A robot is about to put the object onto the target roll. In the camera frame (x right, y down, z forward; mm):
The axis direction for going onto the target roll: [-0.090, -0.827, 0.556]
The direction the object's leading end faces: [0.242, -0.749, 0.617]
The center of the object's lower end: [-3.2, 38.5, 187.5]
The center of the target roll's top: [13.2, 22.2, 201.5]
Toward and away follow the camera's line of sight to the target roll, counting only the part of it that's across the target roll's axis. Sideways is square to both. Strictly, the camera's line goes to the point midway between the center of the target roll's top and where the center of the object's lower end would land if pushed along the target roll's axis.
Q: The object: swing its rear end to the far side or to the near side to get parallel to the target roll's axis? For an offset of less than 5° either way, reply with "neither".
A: far side
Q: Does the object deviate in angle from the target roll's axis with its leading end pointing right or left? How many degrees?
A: right, 19°
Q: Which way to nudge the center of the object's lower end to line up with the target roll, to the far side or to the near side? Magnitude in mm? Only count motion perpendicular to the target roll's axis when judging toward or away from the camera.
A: far side, 4 mm
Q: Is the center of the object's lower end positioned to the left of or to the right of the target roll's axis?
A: left
